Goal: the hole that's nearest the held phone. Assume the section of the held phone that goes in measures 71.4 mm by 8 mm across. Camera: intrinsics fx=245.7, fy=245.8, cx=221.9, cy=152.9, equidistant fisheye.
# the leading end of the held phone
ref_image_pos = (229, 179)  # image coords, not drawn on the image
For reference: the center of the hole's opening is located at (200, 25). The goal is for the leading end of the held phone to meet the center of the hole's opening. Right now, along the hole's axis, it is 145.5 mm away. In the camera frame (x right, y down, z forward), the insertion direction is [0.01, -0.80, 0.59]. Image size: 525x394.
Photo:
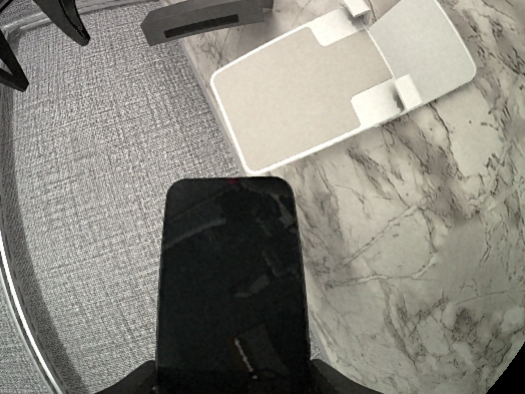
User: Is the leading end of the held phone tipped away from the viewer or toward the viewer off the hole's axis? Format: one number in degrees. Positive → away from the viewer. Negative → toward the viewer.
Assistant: -1
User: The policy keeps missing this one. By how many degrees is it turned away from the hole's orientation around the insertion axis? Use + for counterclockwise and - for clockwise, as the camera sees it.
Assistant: -11°
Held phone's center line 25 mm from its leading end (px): (230, 220)
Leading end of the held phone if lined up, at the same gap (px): (179, 150)
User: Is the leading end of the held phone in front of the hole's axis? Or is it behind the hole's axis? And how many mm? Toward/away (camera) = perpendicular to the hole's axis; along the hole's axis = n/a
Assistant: Behind, 25.2 mm
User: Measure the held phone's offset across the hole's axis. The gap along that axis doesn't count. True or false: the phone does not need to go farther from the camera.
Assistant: True
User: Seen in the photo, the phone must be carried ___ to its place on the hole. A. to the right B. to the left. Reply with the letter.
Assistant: B
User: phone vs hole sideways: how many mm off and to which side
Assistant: 27.6 mm, right
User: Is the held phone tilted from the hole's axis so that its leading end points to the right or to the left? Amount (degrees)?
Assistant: Left, 1 deg
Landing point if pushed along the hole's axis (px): (227, 50)
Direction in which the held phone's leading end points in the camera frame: [-0.01, -0.81, 0.58]
